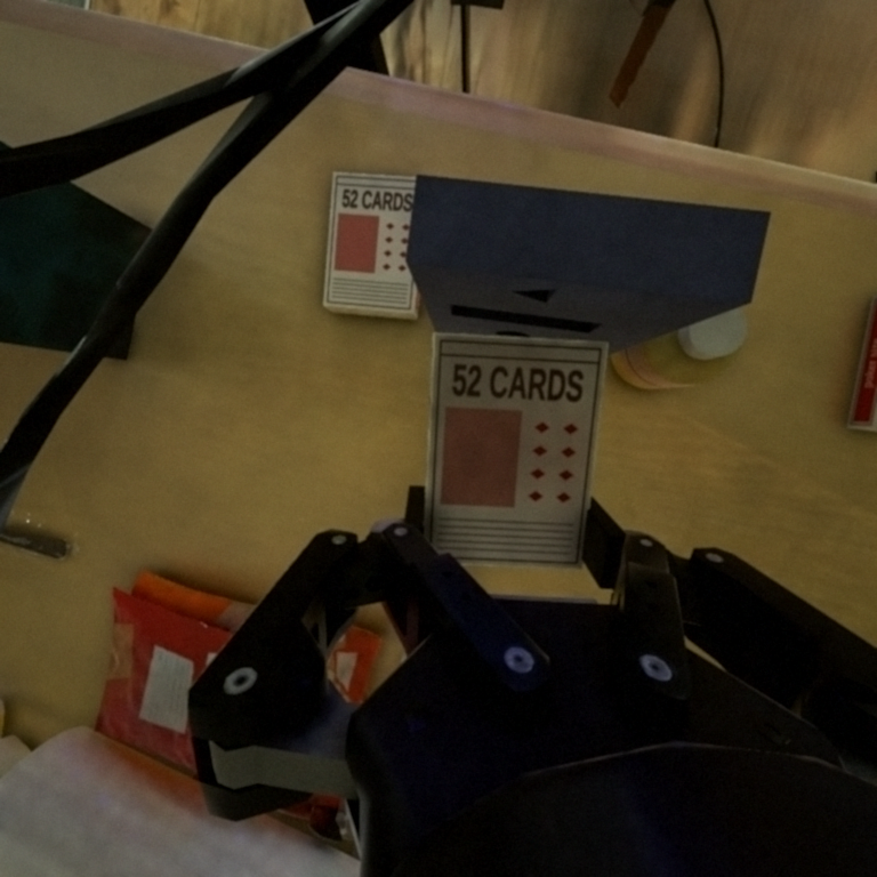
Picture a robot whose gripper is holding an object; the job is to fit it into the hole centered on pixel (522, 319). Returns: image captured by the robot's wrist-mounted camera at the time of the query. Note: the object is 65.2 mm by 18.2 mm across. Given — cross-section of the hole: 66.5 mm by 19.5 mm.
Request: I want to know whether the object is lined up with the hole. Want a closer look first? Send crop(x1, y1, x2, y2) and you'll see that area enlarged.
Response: crop(320, 90, 800, 570)
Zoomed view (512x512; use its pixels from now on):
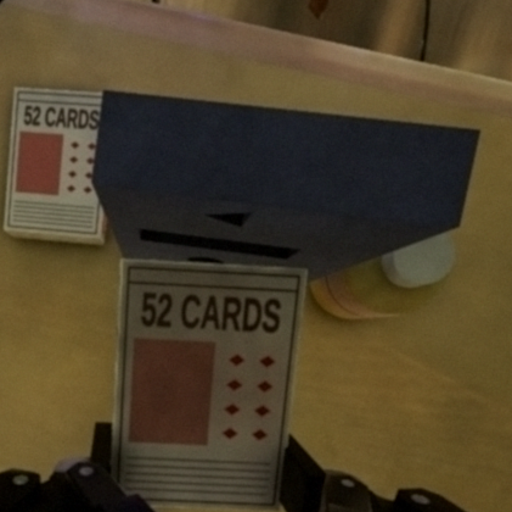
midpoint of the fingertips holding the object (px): [188, 443]
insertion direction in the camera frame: [0.14, -0.99, -0.09]
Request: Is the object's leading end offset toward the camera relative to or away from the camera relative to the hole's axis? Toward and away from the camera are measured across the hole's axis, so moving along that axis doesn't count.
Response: toward
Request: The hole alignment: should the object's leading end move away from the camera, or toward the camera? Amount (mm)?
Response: away, 28 mm
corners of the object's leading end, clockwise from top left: [120, 258], [308, 268], [287, 273], [120, 264]
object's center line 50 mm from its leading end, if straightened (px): [187, 400]
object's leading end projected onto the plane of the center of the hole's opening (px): [215, 225]
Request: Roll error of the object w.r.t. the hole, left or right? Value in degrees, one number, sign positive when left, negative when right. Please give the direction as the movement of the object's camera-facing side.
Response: -5
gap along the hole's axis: 15 mm
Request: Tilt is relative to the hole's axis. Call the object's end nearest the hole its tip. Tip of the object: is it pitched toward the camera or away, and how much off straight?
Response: Toward, 4°
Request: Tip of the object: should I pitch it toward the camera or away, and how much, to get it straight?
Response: Away, 4°
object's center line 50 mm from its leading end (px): [198, 399]
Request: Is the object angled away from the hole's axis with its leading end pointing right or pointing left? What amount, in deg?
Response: left, 5°
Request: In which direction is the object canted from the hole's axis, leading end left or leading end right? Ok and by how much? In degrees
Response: left, 5°
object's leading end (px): [209, 266]
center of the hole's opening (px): [215, 244]
